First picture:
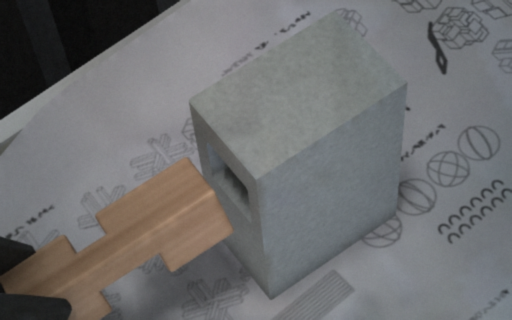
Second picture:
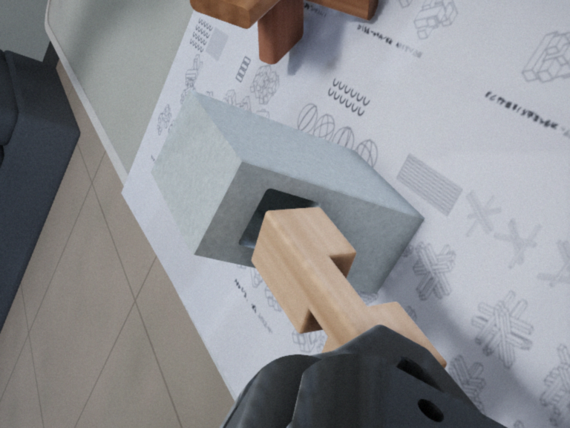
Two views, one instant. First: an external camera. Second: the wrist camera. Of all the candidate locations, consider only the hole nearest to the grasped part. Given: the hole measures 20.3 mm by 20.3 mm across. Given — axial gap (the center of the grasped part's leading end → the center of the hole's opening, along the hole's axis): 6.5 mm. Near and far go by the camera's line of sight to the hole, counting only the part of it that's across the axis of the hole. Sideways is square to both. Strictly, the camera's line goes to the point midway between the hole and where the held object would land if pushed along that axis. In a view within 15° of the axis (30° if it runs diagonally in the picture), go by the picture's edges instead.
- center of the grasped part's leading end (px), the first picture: (211, 193)
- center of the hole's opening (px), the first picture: (229, 183)
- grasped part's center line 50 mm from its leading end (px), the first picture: (59, 290)
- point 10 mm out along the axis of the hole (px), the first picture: (200, 201)
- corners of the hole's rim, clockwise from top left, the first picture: (205, 140), (247, 189), (252, 225), (212, 177)
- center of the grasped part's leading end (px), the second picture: (284, 233)
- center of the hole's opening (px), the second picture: (280, 223)
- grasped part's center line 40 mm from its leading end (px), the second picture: (355, 330)
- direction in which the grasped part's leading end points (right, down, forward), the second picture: [-0.45, -0.59, 0.67]
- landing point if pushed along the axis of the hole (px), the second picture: (276, 221)
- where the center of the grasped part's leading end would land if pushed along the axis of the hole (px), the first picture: (229, 181)
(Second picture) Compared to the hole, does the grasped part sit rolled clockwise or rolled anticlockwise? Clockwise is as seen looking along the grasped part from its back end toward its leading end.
anticlockwise
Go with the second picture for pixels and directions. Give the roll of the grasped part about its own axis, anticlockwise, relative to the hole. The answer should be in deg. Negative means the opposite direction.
16
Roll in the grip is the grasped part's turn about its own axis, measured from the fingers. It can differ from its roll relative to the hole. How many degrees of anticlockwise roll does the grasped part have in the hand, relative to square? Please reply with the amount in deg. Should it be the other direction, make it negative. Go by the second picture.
15
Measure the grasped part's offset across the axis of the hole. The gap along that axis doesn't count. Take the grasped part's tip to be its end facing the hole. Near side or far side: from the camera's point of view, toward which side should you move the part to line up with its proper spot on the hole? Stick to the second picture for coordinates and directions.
Far side
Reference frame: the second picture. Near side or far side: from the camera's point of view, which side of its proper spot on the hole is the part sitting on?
Near side
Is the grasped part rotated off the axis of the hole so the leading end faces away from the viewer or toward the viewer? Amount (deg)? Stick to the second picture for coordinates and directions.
toward, 7°
